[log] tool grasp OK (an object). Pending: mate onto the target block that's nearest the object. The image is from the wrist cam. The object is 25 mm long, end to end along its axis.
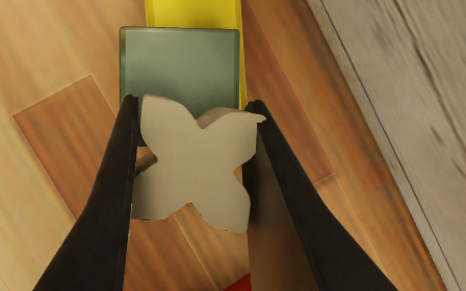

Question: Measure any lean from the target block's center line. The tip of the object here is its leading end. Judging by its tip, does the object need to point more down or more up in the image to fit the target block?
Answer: up

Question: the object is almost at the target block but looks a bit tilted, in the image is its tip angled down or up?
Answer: its tip is angled down.

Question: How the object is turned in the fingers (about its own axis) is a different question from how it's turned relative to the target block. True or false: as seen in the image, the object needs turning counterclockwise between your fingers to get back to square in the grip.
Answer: True

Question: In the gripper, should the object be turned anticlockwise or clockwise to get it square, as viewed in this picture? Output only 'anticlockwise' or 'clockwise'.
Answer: anticlockwise

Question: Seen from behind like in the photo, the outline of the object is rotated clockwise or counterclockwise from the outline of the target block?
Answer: clockwise

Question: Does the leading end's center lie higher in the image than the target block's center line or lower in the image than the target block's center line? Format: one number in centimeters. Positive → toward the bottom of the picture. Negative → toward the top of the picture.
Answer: +1.53

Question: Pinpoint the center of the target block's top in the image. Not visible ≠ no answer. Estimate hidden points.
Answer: (180, 88)

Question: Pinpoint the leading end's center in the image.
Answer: (187, 152)

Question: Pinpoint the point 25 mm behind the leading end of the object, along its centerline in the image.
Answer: (196, 166)

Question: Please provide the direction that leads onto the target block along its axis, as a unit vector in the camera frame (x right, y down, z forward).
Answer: [-0.17, -0.12, 0.98]

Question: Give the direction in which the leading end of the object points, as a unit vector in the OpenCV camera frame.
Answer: [-0.17, -0.07, 0.98]

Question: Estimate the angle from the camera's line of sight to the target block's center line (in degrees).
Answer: 5°

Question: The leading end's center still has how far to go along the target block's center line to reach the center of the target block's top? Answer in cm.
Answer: Hard to tell from nearly end-on: roughly 0.20 to 1.80 cm. A side view would help.

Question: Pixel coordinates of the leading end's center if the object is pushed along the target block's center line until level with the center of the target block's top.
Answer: (185, 149)

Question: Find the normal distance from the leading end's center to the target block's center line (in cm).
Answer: 1.53 cm
